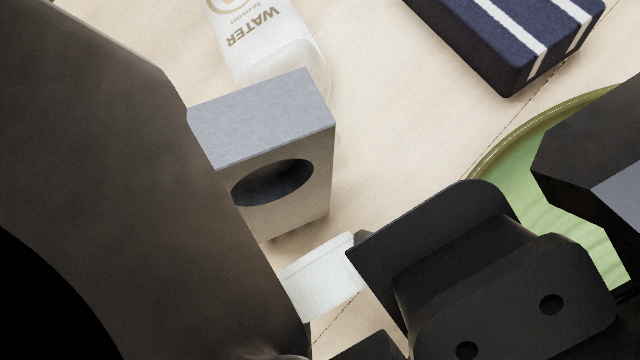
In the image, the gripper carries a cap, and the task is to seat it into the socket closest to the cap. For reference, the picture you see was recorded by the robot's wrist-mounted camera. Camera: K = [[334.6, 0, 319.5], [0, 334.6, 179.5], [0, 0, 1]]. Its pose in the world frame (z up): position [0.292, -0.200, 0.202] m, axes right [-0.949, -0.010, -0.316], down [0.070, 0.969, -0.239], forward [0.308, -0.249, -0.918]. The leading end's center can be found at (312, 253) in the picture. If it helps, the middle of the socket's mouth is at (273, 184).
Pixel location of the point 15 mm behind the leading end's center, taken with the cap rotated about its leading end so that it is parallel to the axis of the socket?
(329, 292)
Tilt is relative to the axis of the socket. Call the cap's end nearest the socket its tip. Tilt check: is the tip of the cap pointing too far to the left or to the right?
left
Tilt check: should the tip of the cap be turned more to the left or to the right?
right
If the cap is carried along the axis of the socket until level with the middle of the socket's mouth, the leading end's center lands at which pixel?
(280, 180)
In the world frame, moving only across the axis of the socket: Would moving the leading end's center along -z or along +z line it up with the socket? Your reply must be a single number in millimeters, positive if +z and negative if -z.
0
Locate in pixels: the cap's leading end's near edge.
(312, 250)
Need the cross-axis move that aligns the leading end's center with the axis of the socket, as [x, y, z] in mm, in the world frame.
[3.1, 1.5, 0.5]
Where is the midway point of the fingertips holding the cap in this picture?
(326, 267)
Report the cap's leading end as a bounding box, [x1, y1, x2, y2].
[274, 230, 349, 276]
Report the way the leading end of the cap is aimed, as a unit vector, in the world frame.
[0.50, -0.85, 0.15]
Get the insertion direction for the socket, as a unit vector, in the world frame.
[0.44, -0.90, 0.00]
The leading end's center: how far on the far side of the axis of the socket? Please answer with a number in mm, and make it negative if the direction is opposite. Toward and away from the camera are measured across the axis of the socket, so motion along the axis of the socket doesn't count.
-1
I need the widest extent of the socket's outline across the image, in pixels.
90 px
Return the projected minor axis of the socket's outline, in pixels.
36 px
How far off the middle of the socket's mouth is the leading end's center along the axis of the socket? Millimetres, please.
33 mm
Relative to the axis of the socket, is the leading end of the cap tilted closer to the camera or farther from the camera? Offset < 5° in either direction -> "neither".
closer
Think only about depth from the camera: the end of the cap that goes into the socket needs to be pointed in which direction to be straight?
Away from the camera
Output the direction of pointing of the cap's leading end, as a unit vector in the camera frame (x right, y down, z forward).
[-0.52, -0.82, 0.23]
